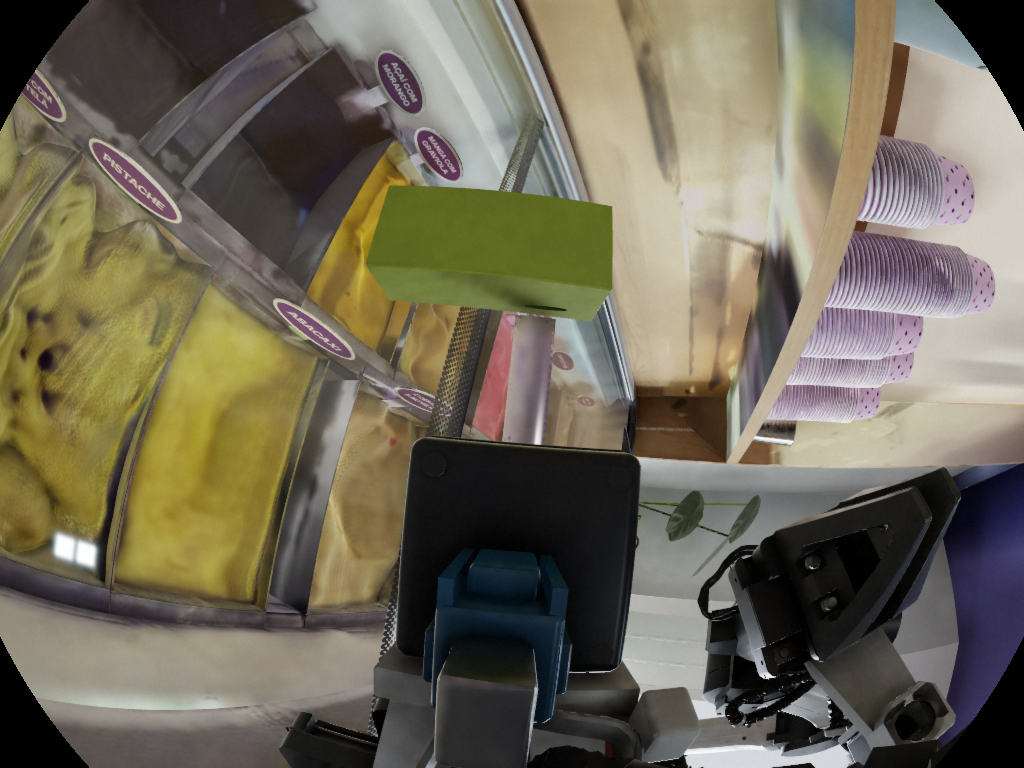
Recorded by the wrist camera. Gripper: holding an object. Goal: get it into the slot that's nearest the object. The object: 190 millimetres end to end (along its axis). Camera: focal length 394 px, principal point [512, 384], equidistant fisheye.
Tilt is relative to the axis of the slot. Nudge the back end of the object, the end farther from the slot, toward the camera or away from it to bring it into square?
Toward the camera

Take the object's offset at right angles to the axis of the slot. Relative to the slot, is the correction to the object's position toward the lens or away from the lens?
Toward the lens

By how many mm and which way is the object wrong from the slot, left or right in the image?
3.8 mm left

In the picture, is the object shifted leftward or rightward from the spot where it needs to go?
It's shifted leftward.
